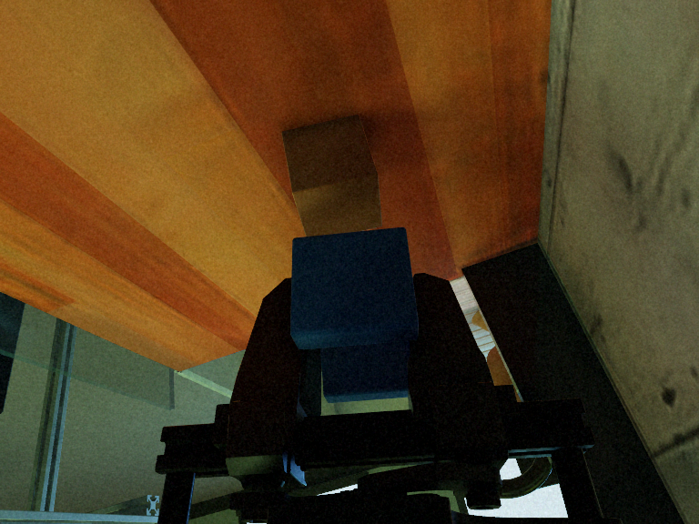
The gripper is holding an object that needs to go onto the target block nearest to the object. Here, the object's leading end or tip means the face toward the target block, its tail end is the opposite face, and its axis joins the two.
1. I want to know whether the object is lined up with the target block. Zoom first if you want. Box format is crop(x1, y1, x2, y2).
crop(150, 80, 520, 450)
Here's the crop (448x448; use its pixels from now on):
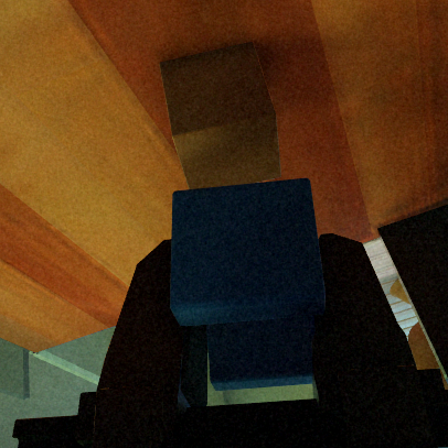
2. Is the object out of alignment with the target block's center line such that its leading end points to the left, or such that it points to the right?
Right
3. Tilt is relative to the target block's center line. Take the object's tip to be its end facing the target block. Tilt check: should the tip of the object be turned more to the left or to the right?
left
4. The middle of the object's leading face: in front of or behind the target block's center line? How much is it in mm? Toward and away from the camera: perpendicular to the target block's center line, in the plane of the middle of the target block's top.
0.8 mm in front
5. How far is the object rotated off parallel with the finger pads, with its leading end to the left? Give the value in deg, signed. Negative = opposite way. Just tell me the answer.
0.2
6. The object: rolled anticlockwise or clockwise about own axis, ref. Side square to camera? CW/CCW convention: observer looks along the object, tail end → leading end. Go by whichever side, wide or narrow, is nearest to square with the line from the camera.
Anticlockwise
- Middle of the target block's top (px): (231, 158)
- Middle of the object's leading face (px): (252, 248)
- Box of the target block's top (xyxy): [170, 111, 282, 198]
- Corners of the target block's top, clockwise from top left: (170, 136), (277, 111), (282, 178), (191, 198)
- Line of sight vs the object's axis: 61.1°
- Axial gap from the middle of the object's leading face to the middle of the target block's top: 31.3 mm
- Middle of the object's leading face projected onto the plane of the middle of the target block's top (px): (230, 157)
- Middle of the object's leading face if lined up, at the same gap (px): (253, 250)
